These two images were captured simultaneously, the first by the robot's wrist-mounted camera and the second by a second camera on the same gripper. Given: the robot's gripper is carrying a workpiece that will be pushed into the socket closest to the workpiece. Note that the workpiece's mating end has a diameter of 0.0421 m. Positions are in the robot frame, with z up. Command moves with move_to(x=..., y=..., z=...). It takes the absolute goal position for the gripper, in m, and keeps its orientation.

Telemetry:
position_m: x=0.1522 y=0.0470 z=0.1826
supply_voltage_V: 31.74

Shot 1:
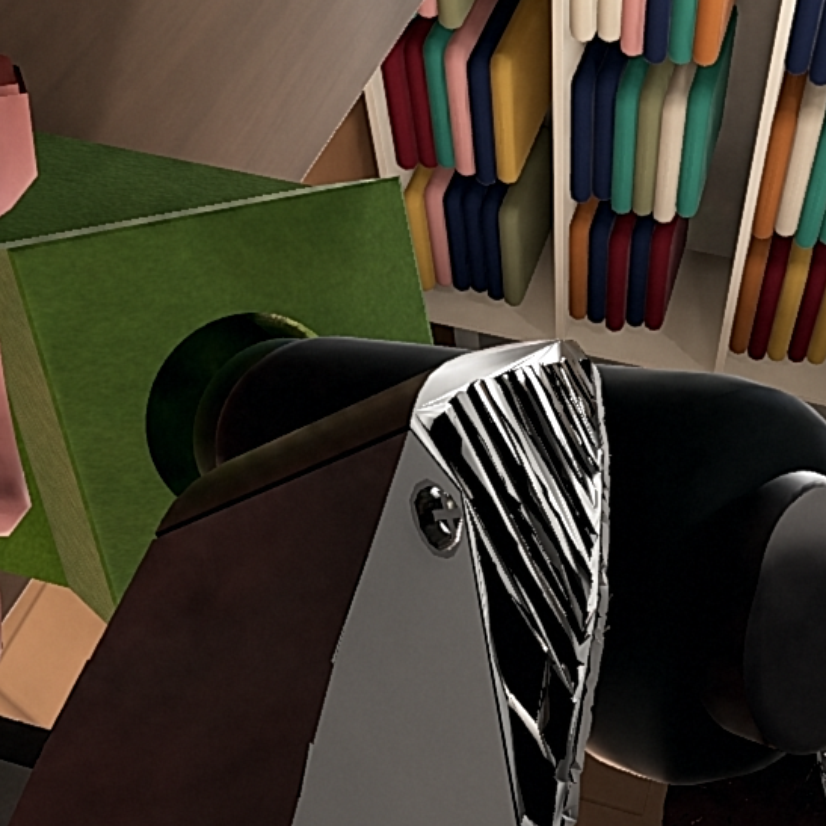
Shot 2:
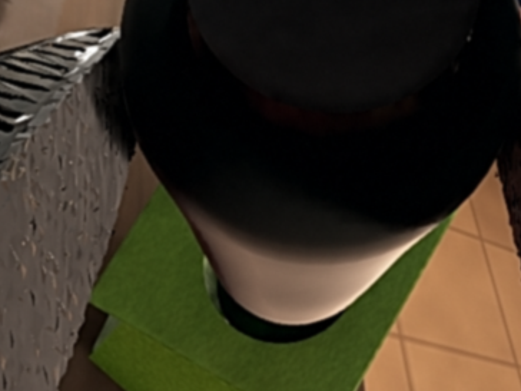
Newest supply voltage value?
31.74 V
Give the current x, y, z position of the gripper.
x=0.1522 y=0.0470 z=0.1826
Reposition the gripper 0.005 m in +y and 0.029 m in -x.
move_to(x=0.1232, y=0.0520, z=0.1826)
